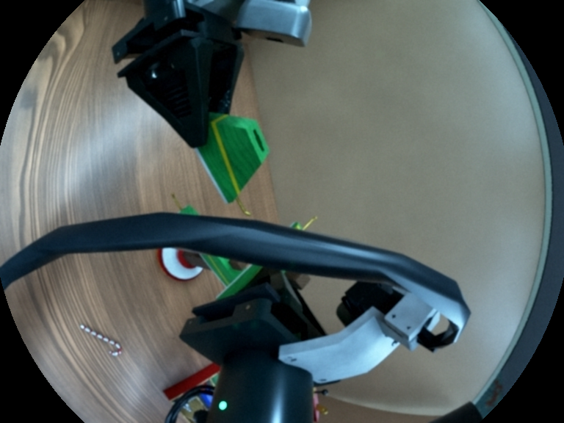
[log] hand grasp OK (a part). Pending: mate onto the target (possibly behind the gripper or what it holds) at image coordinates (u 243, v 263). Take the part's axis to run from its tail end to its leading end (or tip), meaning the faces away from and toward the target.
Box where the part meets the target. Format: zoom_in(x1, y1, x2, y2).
zoom_in(210, 190, 360, 340)
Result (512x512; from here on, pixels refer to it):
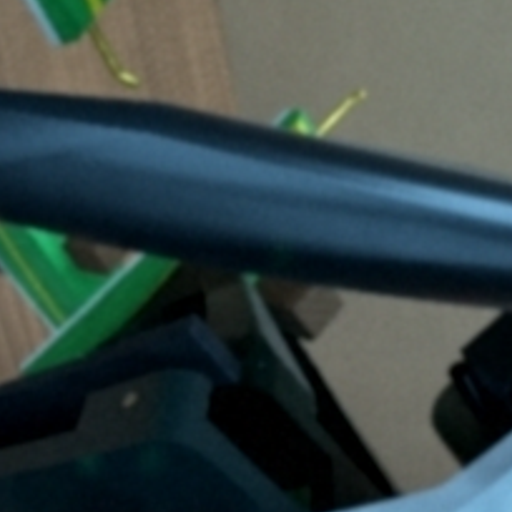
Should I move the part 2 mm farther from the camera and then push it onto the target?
No. That move goes the wrong way. Tilt the part's tail end 7 degrees up in the image and 17 degrees farther from the camera, pivoting on its leading end. Move the part 2 mm closer to the camera. Then guide it straight on.
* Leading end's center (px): (185, 260)
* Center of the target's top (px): (113, 251)
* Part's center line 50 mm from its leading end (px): (272, 291)
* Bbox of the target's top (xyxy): [94, 226, 132, 276]
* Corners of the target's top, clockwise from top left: (115, 226), (132, 251), (112, 276), (94, 250)
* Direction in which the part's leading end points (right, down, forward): [-0.55, 0.06, 0.84]
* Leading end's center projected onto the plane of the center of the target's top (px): (118, 251)
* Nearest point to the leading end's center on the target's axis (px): (181, 260)
